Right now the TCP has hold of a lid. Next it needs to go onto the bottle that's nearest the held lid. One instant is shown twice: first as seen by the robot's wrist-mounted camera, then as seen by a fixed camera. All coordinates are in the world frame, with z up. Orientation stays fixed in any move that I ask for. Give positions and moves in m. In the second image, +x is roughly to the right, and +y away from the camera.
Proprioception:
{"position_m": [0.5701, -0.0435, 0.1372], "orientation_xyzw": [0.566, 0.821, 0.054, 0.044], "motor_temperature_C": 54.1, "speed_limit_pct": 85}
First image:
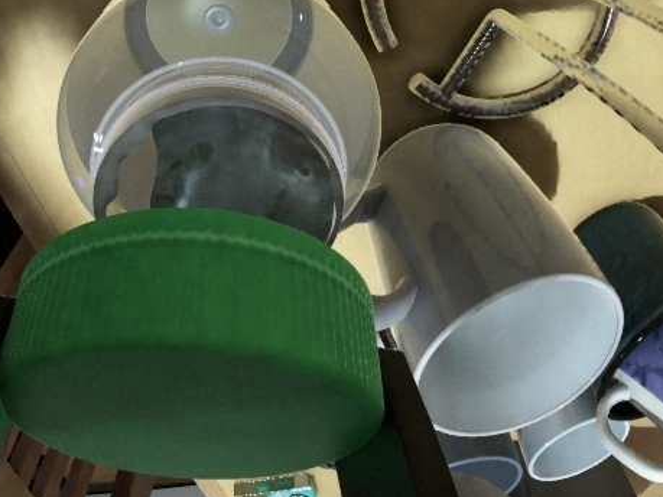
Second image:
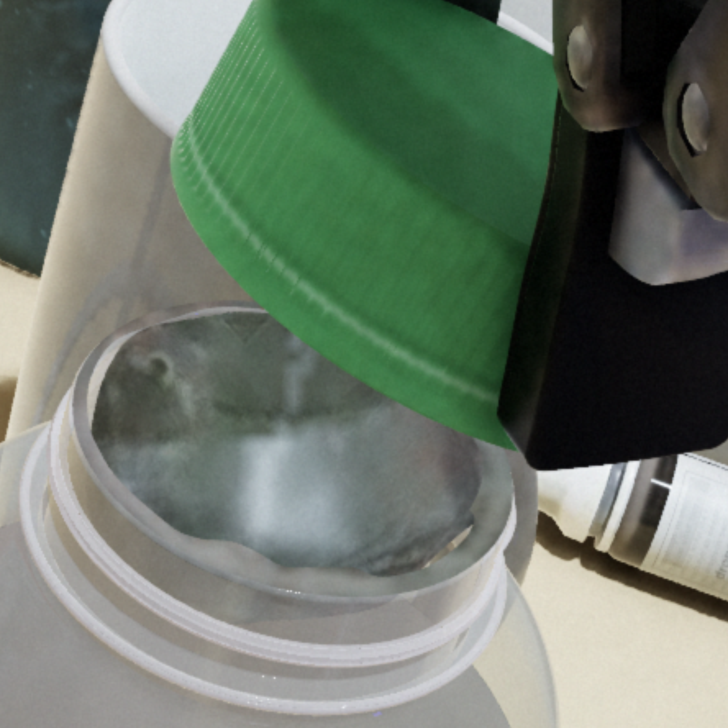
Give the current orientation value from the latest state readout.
[0.566, 0.821, 0.054, 0.044]

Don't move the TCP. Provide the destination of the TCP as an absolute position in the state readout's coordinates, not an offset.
[0.5701, -0.0435, 0.1372]

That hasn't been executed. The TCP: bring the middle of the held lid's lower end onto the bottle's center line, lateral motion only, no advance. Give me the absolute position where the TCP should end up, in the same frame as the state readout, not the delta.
[0.5625, -0.0438, 0.1372]
